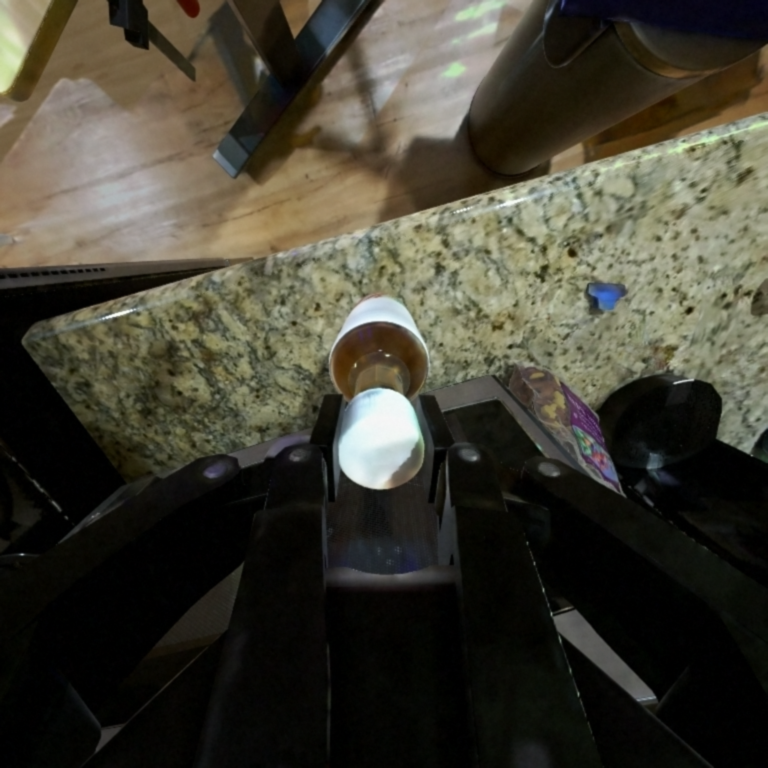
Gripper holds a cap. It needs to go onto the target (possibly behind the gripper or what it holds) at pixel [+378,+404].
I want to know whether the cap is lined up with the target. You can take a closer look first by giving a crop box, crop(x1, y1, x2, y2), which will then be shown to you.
crop(320, 350, 470, 500)
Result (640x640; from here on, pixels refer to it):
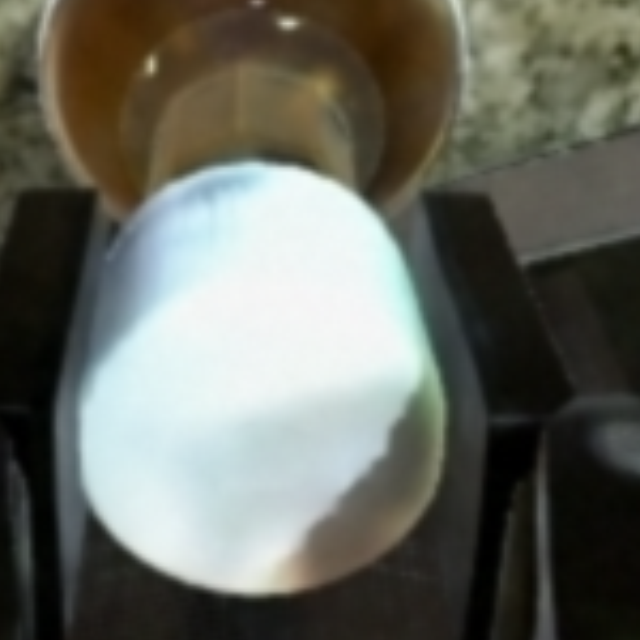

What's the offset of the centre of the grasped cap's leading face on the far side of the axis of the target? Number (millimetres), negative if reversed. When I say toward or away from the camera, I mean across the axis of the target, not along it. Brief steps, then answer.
Leading end at (254, 307), target at (250, 230)
Gap along the axis ≈ 22.6 mm
Pushed straight on, it lands at (253, 204)
Its miss has a component of 26.2 px towards the camera
Scale that way ≈ 7.98 px/mm
Offset = 26.2 / 7.98 = 3.3 mm
=> -3.3
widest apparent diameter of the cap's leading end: 313 px
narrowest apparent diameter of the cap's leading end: 276 px
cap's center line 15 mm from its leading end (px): (257, 396)
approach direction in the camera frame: [-0.02, -0.40, 0.92]
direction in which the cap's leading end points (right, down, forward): [-0.03, -0.39, 0.92]
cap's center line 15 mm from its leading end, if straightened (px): (254, 397)
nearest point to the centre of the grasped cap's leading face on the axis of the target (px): (250, 337)
